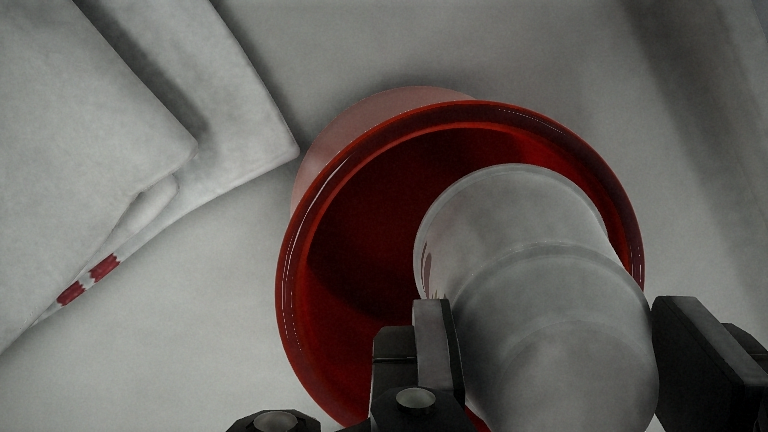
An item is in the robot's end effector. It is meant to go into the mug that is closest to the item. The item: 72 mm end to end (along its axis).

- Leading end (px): [510, 257]
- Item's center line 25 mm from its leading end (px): [527, 296]
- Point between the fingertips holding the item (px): [547, 346]
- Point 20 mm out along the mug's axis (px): [482, 321]
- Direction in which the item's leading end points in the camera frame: [-0.01, -0.28, 0.96]
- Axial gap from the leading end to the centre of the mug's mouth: 7 mm
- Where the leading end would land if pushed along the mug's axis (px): [502, 248]
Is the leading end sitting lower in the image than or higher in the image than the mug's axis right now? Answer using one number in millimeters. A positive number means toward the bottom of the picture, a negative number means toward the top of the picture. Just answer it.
-10
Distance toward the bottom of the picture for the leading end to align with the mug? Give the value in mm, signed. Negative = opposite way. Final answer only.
10
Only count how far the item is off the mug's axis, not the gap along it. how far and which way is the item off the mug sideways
9 mm right
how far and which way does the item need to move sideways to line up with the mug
9 mm left
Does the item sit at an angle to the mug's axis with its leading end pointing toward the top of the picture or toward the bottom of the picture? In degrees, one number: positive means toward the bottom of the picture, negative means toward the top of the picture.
-1
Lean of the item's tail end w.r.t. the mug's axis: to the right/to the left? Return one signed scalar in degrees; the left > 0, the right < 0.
7
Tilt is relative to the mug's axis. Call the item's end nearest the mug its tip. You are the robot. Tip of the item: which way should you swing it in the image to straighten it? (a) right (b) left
b
